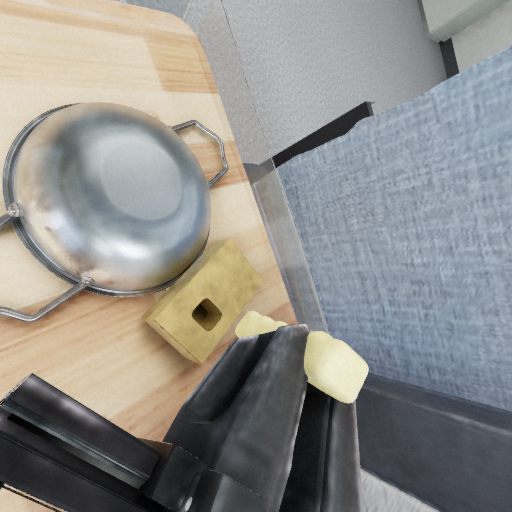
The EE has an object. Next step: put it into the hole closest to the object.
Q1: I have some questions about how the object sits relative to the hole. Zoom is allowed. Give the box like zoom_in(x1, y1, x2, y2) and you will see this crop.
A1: zoom_in(180, 220, 400, 440)
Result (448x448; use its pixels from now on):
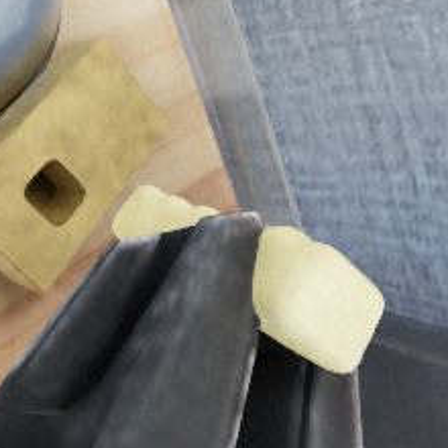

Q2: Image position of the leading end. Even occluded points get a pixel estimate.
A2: (146, 221)

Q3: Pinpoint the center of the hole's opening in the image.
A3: (55, 193)

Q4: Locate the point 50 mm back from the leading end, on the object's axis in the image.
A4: (318, 300)

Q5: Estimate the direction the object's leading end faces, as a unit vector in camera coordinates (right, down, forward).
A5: [-0.43, 0.05, 0.90]

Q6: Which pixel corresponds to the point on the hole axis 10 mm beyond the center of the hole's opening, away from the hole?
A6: (75, 195)

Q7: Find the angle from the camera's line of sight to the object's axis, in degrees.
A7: 27 deg

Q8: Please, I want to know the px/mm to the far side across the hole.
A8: 3.5

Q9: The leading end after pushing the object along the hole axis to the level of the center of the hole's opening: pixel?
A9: (59, 207)

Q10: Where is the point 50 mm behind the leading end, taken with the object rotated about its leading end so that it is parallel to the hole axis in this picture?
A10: (377, 258)

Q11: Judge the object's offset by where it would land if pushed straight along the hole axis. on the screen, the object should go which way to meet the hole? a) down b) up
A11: b

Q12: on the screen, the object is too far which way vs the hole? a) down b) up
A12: a

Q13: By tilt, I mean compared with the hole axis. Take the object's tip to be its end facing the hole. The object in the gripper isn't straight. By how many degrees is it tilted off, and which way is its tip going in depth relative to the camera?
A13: 12°, tip away from the camera

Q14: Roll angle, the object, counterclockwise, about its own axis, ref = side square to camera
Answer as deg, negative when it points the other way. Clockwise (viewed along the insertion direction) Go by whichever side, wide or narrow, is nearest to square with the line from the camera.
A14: -11

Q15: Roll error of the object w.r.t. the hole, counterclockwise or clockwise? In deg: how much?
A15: Counterclockwise, 8 deg

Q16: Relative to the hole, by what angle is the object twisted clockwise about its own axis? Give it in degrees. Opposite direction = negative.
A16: -8

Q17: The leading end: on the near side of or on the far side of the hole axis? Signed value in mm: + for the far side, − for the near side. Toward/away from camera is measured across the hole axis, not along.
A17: 1.8

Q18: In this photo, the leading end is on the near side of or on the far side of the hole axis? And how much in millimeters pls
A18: Far side, 1.8 mm

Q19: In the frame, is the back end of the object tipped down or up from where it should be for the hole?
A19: down

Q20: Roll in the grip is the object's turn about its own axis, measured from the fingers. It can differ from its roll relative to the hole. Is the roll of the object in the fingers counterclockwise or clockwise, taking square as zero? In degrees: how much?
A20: Counterclockwise, 3 deg
